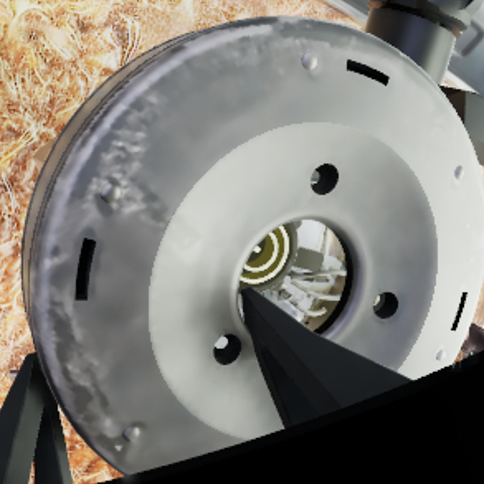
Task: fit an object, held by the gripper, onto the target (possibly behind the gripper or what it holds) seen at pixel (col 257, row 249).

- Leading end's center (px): x=267, y=266
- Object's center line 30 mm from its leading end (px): x=315, y=295
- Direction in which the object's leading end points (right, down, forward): [-0.37, -0.32, 0.88]
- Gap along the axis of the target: 18.9 mm
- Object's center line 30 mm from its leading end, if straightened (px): x=314, y=297

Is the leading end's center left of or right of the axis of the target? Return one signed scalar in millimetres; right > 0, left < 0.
-5.2

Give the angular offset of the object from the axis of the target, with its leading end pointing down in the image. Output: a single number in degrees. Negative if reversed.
1.1
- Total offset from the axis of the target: 5.2 mm
